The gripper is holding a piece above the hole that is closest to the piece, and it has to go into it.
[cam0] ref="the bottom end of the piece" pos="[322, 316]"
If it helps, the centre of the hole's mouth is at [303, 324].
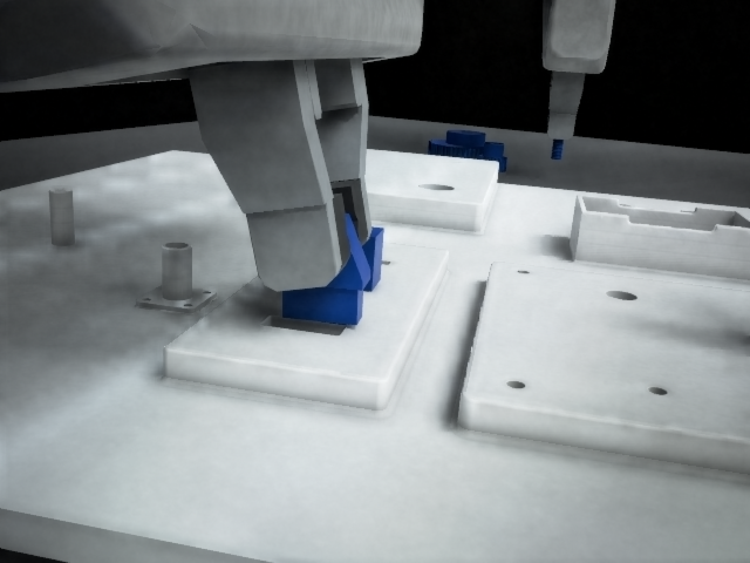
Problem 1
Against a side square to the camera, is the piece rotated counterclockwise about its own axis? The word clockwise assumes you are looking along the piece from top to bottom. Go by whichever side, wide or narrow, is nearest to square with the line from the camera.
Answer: no

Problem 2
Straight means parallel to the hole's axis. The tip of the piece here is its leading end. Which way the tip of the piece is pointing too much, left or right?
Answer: It points too much to the right.

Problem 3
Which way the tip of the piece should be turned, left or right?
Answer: It should be turned to the left.
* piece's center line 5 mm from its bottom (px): [323, 297]
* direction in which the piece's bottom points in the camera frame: [-0.04, 0.95, 0.30]
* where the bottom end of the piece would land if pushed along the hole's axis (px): [322, 321]
